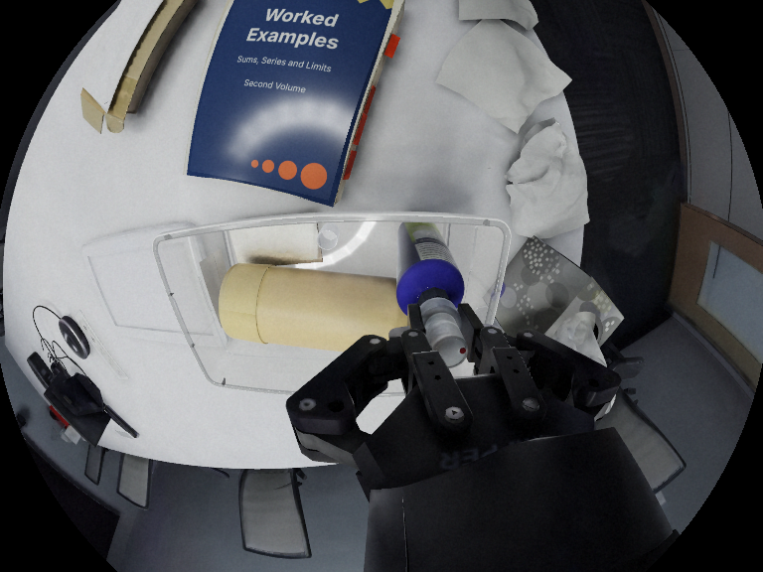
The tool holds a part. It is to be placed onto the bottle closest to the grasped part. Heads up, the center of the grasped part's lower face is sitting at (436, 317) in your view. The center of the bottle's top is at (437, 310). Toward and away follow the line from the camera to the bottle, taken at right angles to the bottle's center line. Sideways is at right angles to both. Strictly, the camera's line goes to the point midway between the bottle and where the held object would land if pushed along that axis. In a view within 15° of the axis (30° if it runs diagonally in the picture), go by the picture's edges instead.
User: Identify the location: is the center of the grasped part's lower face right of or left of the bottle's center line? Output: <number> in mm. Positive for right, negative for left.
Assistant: -1.7
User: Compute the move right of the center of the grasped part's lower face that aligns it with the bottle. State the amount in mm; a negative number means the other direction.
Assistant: 1.7
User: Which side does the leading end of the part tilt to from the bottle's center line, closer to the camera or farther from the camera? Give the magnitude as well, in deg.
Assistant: farther, 14°
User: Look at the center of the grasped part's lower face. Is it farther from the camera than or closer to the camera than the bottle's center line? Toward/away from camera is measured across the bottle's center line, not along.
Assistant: farther
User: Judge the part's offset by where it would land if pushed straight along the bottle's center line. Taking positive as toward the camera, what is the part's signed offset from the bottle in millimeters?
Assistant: -1.9 mm
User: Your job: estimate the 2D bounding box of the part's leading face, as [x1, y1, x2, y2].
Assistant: [415, 297, 457, 336]
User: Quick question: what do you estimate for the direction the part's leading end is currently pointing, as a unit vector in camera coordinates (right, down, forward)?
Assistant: [0.02, -0.25, 0.97]
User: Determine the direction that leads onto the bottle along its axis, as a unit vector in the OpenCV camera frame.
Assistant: [-0.03, -0.48, 0.88]
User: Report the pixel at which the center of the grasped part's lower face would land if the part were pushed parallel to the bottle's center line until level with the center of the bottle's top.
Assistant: (435, 313)
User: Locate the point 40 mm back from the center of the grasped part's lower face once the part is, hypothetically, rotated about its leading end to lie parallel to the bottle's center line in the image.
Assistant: (451, 360)
